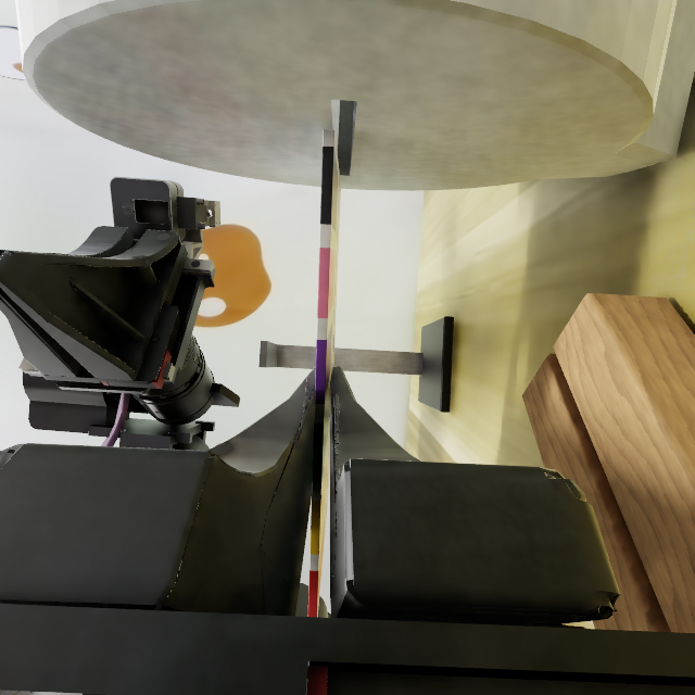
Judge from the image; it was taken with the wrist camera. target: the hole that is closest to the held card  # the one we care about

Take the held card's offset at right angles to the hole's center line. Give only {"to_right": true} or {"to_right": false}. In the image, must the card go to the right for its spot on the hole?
{"to_right": true}
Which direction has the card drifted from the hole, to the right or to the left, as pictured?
It has drifted to the left.
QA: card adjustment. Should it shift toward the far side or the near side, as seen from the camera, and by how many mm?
Near side, 17.2 mm
